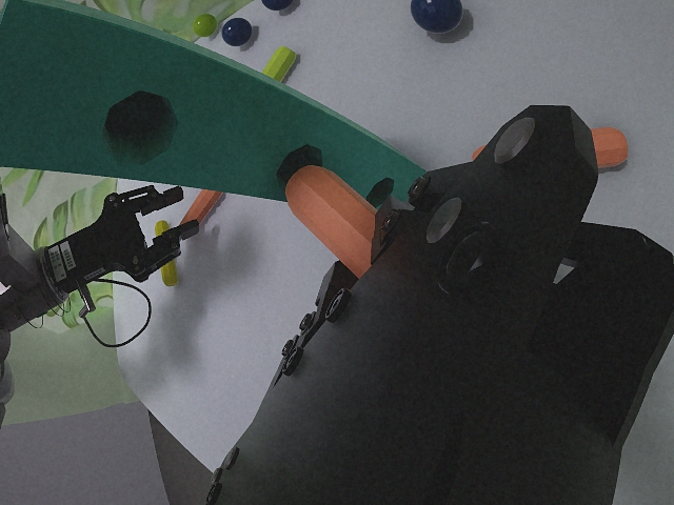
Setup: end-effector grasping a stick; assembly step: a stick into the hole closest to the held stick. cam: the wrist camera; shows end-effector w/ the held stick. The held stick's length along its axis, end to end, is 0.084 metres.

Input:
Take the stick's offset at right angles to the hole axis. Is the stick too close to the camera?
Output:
Yes.
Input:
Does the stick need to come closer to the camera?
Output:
No.
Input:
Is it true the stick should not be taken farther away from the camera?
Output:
No
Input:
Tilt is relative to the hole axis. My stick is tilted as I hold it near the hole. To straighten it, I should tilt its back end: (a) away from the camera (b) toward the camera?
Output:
b
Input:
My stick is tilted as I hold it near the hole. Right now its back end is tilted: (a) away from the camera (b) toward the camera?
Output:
a
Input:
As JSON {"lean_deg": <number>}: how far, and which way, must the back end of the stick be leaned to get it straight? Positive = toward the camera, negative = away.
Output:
{"lean_deg": 11}
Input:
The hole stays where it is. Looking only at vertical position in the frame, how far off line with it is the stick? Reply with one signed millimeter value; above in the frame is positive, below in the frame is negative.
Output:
-3.2 mm
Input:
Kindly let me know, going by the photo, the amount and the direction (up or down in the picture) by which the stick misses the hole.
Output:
Down, 3.2 mm
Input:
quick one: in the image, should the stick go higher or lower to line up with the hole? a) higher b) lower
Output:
a
